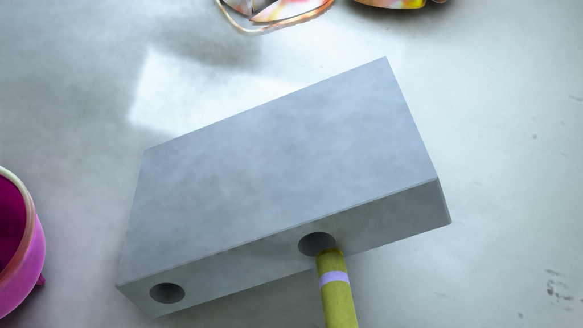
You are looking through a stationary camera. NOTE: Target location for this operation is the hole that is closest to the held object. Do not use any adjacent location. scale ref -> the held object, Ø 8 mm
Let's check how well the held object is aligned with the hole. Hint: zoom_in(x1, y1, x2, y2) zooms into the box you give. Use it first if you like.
zoom_in(250, 178, 400, 328)
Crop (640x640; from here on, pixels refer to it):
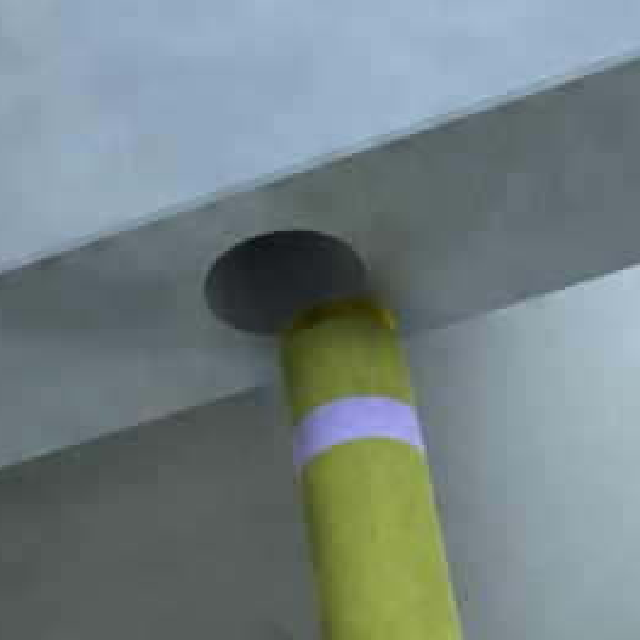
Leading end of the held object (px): (336, 328)
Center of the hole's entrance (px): (284, 283)
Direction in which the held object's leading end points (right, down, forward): [-0.09, -0.67, 0.73]

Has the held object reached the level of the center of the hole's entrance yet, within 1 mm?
Yes
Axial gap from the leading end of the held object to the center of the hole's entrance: 0 mm
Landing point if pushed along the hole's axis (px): (336, 324)

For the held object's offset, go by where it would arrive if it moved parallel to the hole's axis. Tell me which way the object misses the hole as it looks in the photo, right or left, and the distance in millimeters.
Right, 3 millimeters

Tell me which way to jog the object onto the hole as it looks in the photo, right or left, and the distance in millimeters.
Left, 3 millimeters

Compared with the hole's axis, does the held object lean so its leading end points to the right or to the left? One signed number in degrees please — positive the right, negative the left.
-1

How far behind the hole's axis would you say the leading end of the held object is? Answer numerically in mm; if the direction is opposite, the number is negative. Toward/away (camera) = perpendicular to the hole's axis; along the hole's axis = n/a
5

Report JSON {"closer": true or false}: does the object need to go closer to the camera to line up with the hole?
{"closer": true}
